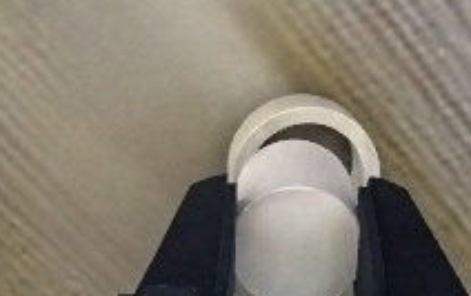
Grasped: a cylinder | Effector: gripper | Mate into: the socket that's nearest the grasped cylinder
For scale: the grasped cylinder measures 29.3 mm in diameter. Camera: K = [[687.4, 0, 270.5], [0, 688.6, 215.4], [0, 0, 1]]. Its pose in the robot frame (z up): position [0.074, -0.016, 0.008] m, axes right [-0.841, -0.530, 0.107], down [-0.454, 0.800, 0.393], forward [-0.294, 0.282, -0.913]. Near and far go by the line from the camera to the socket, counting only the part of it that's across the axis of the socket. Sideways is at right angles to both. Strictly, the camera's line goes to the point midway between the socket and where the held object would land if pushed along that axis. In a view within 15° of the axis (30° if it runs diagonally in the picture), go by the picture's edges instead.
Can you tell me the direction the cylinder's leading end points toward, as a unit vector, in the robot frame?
[-0.09, -0.08, -0.99]
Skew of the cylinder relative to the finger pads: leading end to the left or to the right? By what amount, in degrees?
0 degrees
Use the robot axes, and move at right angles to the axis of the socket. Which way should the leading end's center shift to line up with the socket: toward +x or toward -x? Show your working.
Move to the right ≈ 4.4 mm, along [-0.59, -0.81, 0.00]
Move further from the camera ≈ 4.6 mm, along [-0.81, 0.59, 0.00]
x: 4.4 × -0.59 + 4.6 × -0.81 = -6.3 mm
=> -x
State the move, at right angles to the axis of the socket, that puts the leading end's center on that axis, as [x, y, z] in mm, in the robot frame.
[-6.4, -0.9, 0.0]
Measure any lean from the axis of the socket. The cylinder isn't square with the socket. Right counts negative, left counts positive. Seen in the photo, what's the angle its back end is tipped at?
7°
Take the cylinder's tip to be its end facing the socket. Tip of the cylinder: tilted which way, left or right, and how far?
7° to the right
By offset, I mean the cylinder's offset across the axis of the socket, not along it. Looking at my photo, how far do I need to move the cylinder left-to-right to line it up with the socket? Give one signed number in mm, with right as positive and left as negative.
+4.4 mm
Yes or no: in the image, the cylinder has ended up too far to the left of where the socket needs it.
Yes
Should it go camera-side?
No.
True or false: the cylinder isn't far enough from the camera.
True
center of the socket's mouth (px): (306, 181)
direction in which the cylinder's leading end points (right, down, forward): [0.01, -0.41, 0.91]
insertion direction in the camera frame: [-0.11, -0.39, 0.91]
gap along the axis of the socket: 16.5 mm
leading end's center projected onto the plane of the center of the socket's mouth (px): (285, 172)
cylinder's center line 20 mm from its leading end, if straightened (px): (305, 227)
